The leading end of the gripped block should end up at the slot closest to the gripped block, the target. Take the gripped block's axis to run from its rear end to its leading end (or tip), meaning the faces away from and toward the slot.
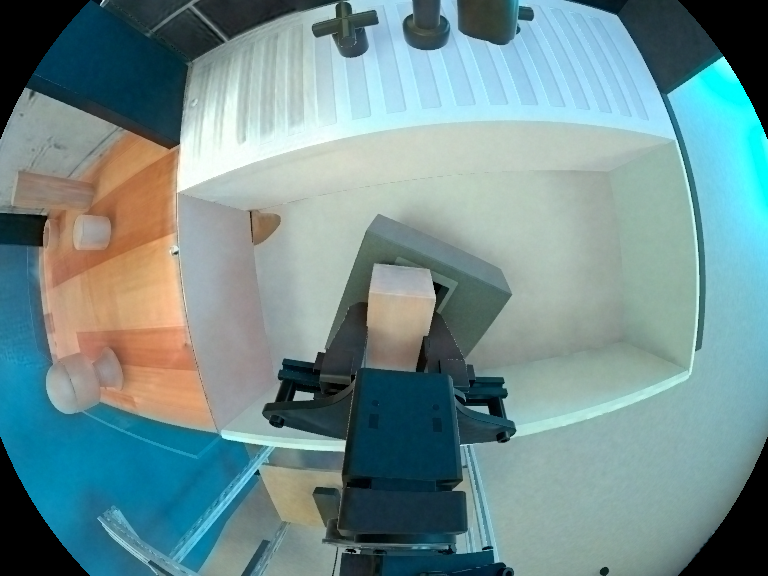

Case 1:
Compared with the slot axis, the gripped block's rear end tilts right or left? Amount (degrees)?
right, 7°
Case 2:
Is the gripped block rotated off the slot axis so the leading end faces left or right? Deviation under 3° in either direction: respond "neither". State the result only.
left
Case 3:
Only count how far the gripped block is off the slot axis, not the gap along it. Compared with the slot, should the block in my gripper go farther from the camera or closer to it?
It should go farther from the camera.
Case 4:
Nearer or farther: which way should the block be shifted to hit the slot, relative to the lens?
Farther
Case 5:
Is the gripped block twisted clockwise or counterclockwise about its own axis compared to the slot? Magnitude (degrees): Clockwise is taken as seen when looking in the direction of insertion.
counterclockwise, 16°
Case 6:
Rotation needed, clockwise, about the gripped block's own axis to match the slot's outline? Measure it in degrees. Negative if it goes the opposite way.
16
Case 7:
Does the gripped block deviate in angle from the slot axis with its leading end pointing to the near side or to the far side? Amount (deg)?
far side, 1°
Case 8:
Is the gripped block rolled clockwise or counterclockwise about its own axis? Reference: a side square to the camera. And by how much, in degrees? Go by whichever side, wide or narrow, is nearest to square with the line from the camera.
clockwise, 6°
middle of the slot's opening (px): (402, 319)
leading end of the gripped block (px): (395, 313)
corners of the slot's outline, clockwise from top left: (398, 266), (449, 288), (405, 361), (362, 345)
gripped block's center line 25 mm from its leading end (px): (395, 342)
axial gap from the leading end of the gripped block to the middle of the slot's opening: 3.4 mm
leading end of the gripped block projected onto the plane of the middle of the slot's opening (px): (396, 310)
